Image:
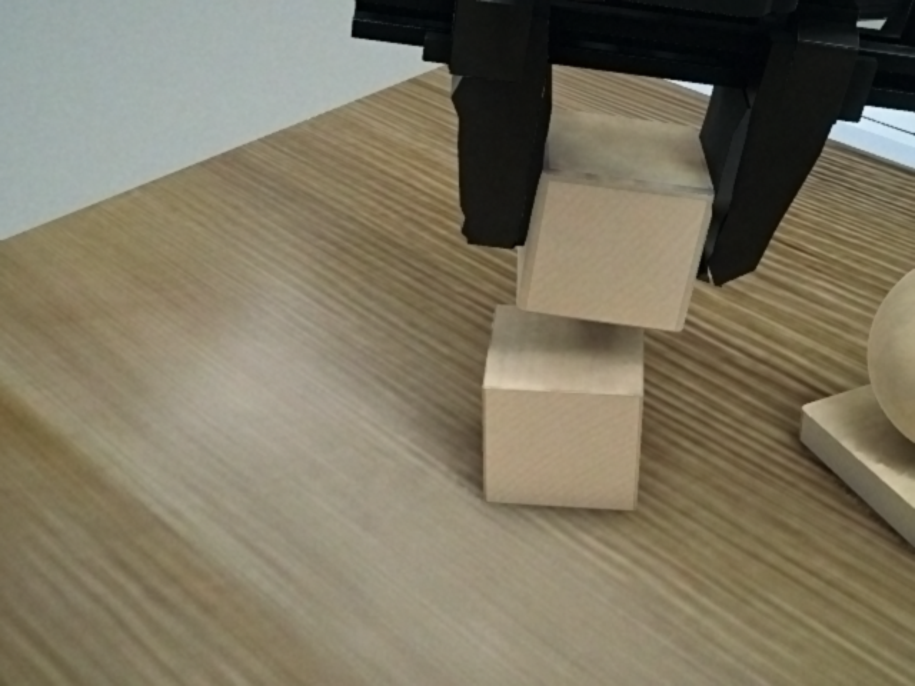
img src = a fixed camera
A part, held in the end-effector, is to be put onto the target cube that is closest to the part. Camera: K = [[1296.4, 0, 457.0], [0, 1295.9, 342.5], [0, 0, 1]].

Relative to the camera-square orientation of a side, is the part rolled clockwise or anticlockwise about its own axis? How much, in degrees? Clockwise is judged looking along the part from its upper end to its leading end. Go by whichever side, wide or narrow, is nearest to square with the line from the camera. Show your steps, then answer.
Across its leading end, its midline runs from [515, 269] to [676, 292]
Square to the camera, that would run from [516, 265] to [676, 296]
So it's rolled about 7° anticlockwise
Final answer: 7° anticlockwise
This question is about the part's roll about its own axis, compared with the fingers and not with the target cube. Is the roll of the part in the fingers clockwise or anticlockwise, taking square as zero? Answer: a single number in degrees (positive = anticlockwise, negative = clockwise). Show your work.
Across its leading end, its midline runs from [515, 269] to [676, 292]
Square in the fingers, that would run from [515, 270] to [676, 291]
So it's rolled about 1° clockwise
Final answer: -1
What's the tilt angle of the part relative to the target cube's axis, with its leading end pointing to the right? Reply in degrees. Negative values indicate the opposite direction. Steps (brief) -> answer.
Leading end at [596, 280]
20 mm back along its center line: [614, 188]
If it were straight, that would be at [599, 189]
The difference has a component of 15.3 px to the right
At about 5.44 px/mm, that's 15.3 / 5.44 = 2.8 mm
Its upper end leans asin(2.8 / 20) = 8° that way, so its leading end points to the left
Final answer: -8
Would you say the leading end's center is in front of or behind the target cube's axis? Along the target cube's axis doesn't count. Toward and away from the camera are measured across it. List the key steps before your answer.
Leading end at [596, 280], target cube at [566, 346]
Gap along the axis ≈ 11.5 mm
Pushed straight on, it lands at [594, 329]
Its miss has a component of 17.7 px away from the viewer
Scale that way ≈ 2.88 px/mm
Offset = 17.7 / 2.88 = 6.1 mm
Final answer: behind
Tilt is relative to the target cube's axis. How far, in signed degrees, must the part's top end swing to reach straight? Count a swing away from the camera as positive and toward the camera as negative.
-2°
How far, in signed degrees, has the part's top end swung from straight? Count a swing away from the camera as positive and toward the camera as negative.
+2°
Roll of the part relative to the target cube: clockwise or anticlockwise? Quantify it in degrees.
2° anticlockwise
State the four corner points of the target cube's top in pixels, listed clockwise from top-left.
[494, 303], [644, 308], [645, 394], [481, 387]
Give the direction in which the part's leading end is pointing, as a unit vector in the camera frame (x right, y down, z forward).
[-0.12, 0.83, 0.55]
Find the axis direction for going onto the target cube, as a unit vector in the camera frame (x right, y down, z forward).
[0.03, 0.82, 0.57]
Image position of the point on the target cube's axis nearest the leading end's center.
[567, 297]
